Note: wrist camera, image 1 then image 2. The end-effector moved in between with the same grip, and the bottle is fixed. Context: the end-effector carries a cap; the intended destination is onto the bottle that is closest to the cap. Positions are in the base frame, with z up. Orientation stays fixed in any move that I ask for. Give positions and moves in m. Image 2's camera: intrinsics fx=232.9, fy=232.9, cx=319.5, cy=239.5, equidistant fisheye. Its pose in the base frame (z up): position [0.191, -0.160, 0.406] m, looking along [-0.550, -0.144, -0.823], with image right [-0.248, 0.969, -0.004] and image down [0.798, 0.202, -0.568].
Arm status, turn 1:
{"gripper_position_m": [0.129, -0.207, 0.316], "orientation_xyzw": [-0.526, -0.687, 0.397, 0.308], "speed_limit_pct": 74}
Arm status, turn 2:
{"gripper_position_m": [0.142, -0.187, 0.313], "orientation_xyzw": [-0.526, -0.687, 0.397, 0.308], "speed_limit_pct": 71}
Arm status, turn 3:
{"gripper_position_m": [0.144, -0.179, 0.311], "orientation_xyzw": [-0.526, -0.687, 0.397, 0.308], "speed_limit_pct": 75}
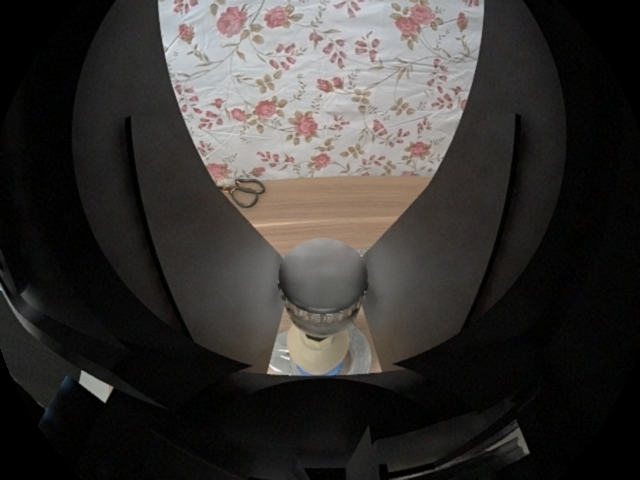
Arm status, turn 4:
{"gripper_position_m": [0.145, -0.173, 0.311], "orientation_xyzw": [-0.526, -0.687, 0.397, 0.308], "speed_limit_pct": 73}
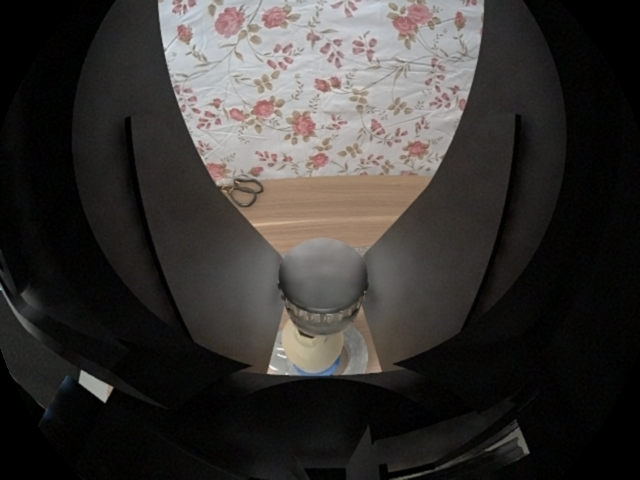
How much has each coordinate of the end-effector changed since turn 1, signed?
[0.016, 0.034, -0.005]
